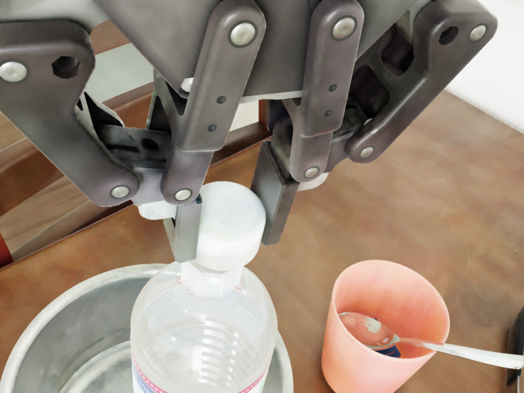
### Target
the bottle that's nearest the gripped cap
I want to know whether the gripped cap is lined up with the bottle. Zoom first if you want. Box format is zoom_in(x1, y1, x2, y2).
zoom_in(160, 180, 280, 300)
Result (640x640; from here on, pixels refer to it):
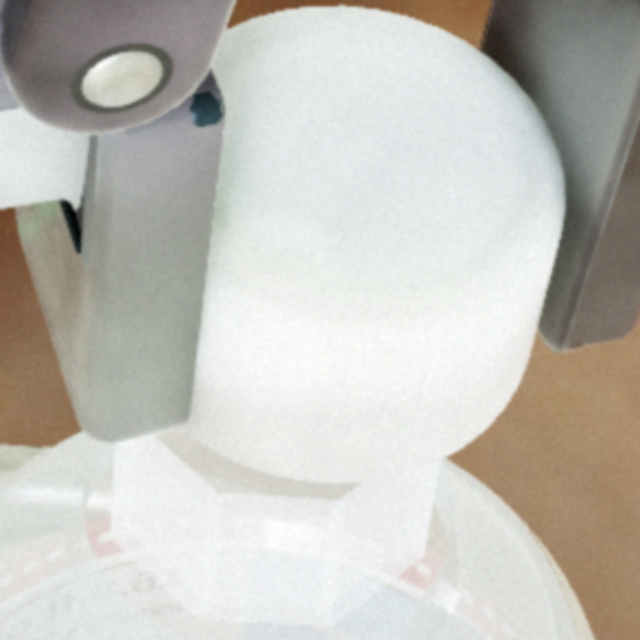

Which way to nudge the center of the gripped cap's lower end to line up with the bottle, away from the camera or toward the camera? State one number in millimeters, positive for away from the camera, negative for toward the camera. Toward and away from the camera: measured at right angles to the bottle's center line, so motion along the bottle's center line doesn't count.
-3.9

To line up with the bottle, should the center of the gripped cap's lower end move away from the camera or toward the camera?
toward

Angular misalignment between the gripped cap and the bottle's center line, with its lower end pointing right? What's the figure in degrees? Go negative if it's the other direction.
-2

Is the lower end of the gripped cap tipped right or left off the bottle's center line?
left

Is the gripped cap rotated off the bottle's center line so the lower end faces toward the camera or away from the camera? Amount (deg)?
6 degrees away

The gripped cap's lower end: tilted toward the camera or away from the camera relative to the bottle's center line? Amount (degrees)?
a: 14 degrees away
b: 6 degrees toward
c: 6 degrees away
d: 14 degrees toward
c

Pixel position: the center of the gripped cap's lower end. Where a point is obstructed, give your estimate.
(325, 305)

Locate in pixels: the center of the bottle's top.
(283, 384)

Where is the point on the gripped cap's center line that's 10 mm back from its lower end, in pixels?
(342, 221)

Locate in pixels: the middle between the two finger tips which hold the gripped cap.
(317, 289)

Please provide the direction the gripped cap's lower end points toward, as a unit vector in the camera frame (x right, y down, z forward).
[-0.17, 0.63, 0.75]

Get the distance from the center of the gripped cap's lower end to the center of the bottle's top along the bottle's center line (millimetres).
4.6

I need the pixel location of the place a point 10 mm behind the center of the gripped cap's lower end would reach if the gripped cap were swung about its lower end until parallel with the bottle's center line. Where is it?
(337, 208)

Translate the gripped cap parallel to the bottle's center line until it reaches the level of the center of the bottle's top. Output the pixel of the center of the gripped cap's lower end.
(320, 347)

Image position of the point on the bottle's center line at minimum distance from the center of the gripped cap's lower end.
(288, 342)
